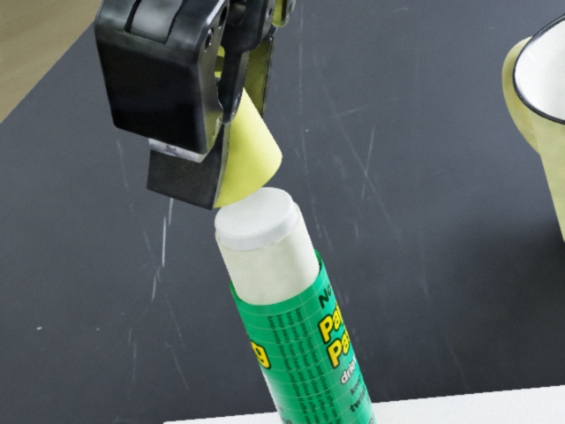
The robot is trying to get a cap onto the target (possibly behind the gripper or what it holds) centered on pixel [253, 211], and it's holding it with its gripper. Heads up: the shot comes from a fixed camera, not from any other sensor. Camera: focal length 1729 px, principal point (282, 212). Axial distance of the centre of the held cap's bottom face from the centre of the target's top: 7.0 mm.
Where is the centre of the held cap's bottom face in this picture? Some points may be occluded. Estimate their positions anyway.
(237, 175)
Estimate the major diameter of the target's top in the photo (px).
81 px
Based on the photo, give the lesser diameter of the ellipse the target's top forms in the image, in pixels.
44 px
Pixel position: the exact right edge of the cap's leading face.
(281, 152)
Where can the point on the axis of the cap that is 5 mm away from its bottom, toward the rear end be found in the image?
(230, 163)
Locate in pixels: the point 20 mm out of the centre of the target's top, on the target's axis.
(233, 157)
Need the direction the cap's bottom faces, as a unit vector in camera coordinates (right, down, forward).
[0.44, 0.76, 0.48]
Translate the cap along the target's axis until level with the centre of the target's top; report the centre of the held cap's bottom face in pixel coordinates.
(244, 194)
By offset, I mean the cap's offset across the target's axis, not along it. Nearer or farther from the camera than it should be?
farther
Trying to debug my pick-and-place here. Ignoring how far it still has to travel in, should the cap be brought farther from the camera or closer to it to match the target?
Closer
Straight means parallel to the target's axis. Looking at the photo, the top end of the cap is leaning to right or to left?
left
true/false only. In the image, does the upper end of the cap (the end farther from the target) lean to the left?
true
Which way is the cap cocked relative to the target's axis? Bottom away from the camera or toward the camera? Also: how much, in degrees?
Toward, 4.4°
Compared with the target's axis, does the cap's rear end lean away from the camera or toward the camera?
Away
